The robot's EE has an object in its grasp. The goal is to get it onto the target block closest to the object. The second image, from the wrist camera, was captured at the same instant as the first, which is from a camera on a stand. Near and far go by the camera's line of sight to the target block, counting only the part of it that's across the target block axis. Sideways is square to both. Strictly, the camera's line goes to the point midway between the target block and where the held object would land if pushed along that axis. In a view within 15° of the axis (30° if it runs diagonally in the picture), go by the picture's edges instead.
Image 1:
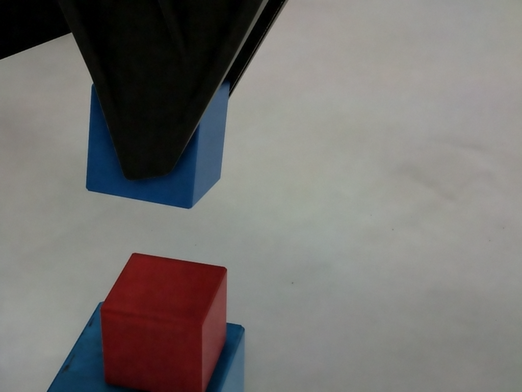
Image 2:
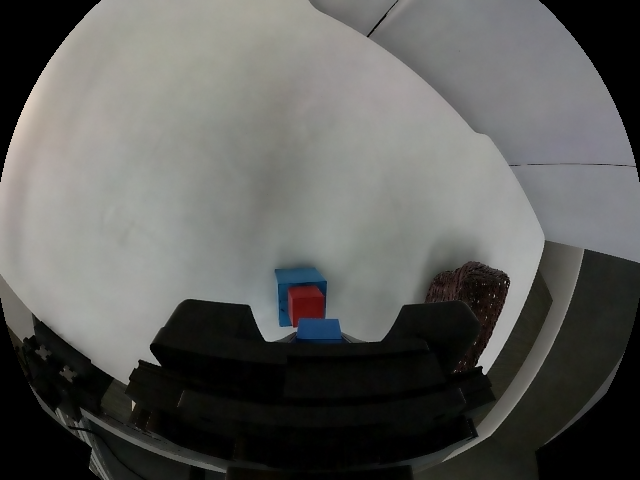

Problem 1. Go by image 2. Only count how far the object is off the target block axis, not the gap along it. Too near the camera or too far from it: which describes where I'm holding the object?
Too far from it.

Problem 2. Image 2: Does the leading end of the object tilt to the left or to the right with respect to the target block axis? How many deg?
right, 13°

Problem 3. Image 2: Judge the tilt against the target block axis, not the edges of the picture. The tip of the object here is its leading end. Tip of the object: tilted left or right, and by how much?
Right by 13°

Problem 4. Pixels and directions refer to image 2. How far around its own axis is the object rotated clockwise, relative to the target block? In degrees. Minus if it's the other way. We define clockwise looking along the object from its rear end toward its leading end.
1

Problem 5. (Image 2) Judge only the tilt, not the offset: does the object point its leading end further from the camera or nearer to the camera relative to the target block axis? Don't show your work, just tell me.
further

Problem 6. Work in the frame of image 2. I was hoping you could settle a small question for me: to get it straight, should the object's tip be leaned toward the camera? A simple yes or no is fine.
Yes
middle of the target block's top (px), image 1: [165, 286]
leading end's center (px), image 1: [155, 185]
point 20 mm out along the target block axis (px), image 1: [163, 228]
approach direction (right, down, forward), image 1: [-0.03, 0.85, 0.53]
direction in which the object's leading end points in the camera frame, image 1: [-0.11, 0.94, 0.31]
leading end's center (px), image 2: [318, 334]
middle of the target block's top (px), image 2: [308, 312]
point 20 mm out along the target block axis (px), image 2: [313, 323]
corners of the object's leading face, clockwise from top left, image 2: [298, 317], [338, 318], [336, 349], [298, 349]
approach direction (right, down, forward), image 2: [-0.26, -0.16, 0.95]
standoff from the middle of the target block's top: 33.7 mm
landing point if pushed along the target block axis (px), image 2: [308, 314]
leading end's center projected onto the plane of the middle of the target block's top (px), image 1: [158, 285]

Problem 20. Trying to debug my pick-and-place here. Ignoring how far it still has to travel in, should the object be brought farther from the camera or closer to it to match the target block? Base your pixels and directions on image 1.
Closer

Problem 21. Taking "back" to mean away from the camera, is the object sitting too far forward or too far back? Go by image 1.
too far back
